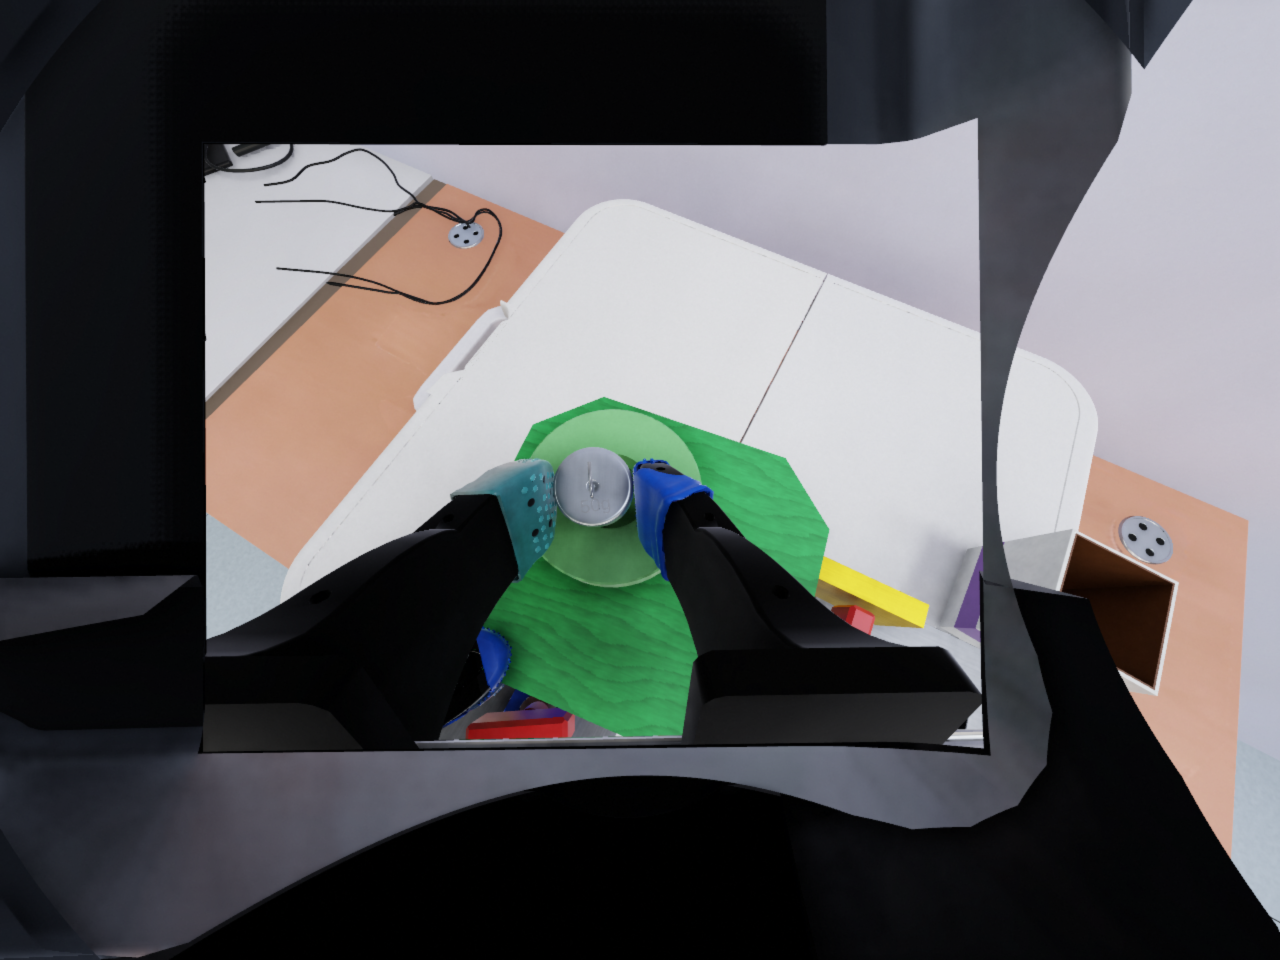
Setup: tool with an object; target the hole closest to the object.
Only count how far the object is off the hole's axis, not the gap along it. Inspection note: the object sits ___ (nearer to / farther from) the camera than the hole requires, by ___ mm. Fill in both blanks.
Nearer to, 2.2 mm

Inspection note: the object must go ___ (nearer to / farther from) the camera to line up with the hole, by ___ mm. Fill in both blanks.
Farther from, 2.2 mm

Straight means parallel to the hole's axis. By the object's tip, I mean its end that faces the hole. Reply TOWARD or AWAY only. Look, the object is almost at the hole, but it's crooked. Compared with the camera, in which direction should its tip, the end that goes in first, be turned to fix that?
TOWARD

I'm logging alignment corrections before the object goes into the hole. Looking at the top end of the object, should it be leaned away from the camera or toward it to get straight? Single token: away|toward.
away

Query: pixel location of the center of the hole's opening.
(610, 489)

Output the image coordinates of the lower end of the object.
(597, 490)

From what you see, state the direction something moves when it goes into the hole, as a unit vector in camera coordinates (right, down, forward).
[0.01, 0.32, 0.95]

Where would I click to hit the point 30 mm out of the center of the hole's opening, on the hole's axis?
(602, 459)

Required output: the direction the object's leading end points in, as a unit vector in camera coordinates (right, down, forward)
[-0.01, 0.12, 0.99]

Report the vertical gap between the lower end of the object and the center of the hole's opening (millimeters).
10.3

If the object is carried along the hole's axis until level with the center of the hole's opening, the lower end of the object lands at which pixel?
(600, 498)
